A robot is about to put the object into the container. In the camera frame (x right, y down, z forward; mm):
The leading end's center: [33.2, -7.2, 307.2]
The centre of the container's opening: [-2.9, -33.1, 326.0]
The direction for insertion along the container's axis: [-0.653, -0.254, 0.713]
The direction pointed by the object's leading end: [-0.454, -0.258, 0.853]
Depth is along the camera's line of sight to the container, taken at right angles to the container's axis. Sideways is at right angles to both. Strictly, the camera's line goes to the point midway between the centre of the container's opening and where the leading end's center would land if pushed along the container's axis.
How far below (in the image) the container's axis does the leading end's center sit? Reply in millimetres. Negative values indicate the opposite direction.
13

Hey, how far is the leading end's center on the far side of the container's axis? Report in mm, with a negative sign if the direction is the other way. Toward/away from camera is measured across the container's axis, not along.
16

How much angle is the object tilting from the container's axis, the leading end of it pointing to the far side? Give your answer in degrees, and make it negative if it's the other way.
14
